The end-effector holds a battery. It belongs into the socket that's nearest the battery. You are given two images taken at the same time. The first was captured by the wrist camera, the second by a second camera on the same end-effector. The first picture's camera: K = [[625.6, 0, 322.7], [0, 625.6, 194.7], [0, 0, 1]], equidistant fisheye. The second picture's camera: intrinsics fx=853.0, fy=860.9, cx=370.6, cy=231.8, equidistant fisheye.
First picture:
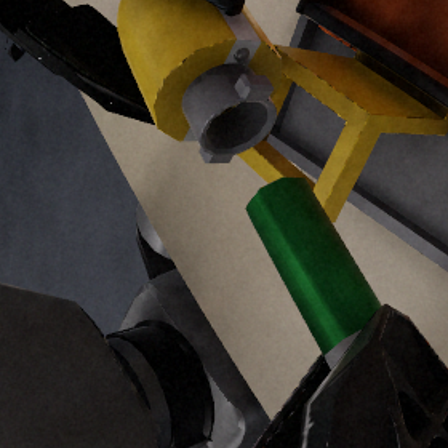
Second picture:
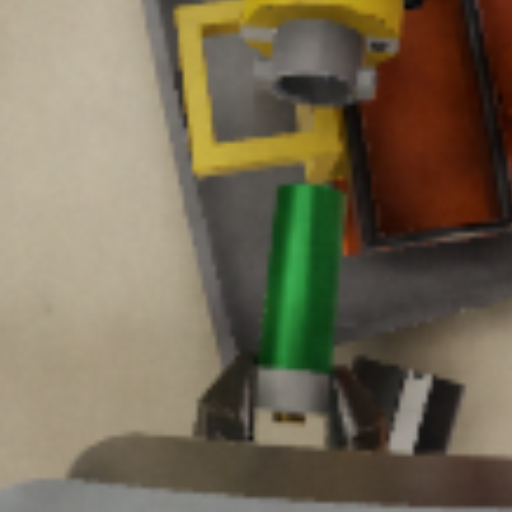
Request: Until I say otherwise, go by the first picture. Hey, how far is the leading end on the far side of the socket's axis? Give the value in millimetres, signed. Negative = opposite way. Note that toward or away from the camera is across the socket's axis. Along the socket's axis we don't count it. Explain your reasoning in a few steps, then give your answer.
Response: The first picture: leading end at (275, 196), socket at (238, 128)
The second picture: leading end at (311, 191), socket at (313, 90)
Let g be the gap along the axis, d the offset away from the first picture's camera, and s the offset to the right in the first picture
s ≈ -0.3 mm
In the first picture it looks 16.3 mm out along the axis: 0.81 g + 0.58 d = 16.3
In the second picture it looks 1.8 mm across the axis (right is positive): -0.67 d + 0.74 s = 1.8
Solving: g = 22.3 mm, d = -3.0 mm
Answer: -3.0
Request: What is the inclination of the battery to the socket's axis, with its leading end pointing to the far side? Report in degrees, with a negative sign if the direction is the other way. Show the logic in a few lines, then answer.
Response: If it were straight, the battery would be seen about 61° from end-on
It's seen about 61° from end-on
Its back end leans 61 - 61 = 0°
Answer: 0
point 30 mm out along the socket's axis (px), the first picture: (296, 229)
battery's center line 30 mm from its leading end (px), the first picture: (343, 315)
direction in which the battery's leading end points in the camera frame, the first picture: [-0.46, -0.76, 0.45]
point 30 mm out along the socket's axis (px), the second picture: (298, 230)
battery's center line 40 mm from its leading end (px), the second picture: (291, 392)
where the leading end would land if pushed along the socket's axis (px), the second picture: (322, 87)
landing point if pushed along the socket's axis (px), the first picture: (234, 122)
